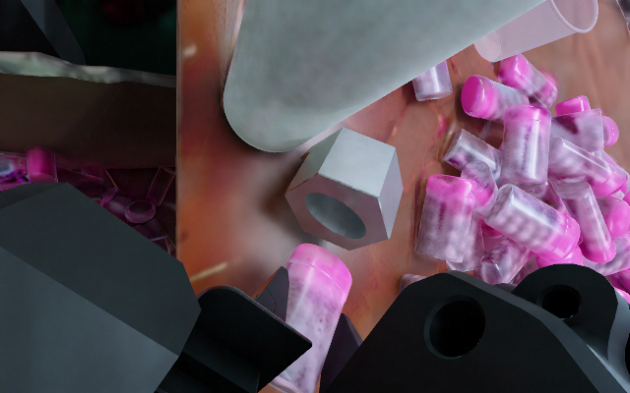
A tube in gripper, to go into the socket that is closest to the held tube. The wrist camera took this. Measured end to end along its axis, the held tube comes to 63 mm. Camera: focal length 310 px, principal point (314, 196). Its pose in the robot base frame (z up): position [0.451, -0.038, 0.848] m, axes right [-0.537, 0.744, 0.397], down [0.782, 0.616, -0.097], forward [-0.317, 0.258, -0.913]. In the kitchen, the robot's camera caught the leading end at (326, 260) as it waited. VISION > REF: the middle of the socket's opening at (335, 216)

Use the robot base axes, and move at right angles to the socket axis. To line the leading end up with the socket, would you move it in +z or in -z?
+z

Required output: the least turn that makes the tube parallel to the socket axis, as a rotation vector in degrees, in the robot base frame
[-1, 3, 2]

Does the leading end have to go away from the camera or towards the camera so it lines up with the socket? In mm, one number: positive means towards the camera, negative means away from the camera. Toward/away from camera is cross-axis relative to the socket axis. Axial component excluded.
14

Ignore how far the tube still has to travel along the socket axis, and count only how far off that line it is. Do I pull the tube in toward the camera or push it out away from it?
Pull it in toward the camera, 14 mm.

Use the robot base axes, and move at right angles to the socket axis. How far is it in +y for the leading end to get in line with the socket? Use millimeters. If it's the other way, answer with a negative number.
-10

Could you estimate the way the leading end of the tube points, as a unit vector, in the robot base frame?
[-0.91, 0.03, -0.41]

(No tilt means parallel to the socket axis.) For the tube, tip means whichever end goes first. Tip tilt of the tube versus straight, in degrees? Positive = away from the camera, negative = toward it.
+4°

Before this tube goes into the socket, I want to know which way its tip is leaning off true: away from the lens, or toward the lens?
Away from the lens

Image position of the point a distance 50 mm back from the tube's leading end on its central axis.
(288, 350)

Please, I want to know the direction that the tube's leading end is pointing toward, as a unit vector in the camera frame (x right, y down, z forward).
[0.35, -0.65, 0.67]

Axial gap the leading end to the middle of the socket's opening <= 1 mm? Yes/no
No

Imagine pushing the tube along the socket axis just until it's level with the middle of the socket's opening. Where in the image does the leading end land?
(337, 233)
